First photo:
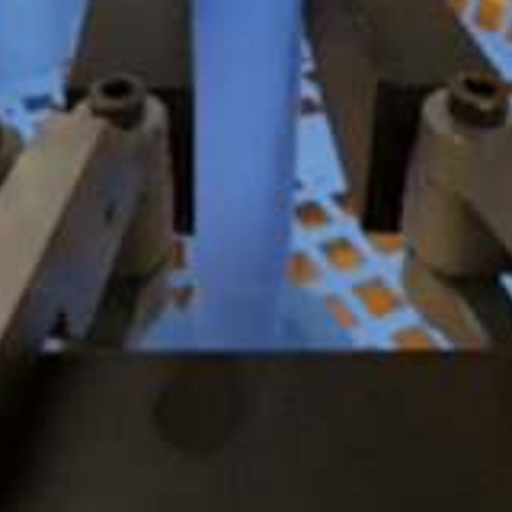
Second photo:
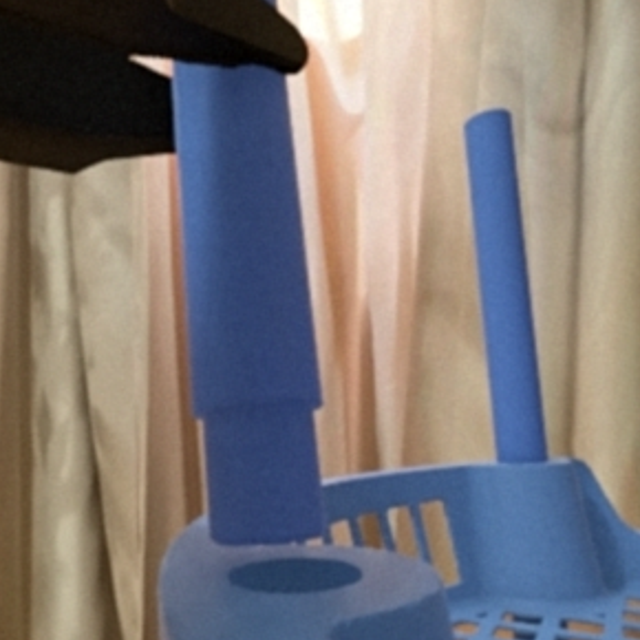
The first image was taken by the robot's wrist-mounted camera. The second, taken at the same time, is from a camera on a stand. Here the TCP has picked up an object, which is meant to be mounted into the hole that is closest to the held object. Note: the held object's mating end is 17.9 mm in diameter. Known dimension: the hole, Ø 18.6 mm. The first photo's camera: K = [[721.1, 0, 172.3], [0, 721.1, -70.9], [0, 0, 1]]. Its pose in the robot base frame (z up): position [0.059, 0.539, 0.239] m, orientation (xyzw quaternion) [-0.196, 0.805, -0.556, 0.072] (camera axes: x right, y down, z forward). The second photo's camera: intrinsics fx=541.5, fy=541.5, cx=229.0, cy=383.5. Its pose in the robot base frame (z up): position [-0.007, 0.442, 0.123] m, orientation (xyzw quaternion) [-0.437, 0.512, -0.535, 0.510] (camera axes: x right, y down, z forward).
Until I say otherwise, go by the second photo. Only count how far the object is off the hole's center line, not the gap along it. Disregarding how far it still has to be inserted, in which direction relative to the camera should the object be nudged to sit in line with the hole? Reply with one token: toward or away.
toward
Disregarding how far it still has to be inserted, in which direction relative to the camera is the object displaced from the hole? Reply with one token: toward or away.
away
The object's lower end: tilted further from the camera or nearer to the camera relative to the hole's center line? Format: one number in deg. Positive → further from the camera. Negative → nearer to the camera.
-7
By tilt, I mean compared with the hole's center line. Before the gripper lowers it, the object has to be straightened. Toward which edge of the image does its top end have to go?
Right
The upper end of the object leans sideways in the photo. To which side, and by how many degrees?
Left, 2°
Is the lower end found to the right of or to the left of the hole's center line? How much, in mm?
3.5 mm left
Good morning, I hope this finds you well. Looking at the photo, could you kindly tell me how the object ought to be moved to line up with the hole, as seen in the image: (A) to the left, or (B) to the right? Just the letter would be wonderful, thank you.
B
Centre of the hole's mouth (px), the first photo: [268, 347]
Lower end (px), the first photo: [236, 331]
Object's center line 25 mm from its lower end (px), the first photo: [238, 235]
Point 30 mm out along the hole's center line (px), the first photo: [292, 239]
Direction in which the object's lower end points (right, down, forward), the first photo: [0.01, 0.94, 0.33]
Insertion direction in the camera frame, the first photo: [-0.10, 0.92, 0.37]
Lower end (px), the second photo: [268, 540]
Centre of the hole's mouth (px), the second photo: [294, 573]
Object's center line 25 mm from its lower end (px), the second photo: [254, 381]
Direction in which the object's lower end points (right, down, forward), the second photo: [0.07, 0.97, -0.22]
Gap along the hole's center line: 3.4 mm
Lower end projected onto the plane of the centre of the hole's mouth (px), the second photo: [269, 563]
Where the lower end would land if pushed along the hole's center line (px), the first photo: [234, 342]
